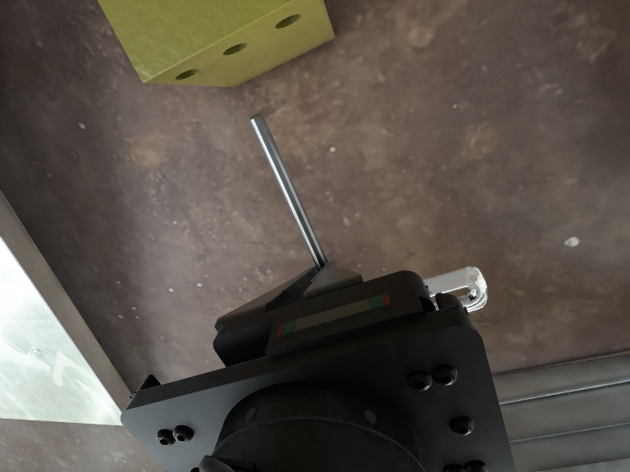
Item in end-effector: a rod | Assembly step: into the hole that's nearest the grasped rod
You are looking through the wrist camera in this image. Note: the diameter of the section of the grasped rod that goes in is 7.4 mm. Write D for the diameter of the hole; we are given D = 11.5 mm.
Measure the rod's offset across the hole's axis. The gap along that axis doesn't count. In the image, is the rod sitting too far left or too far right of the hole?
Left
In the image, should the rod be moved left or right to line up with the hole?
Right
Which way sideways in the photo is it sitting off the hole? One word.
left
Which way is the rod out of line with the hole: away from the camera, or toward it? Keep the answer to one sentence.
It is out of line away from the camera.
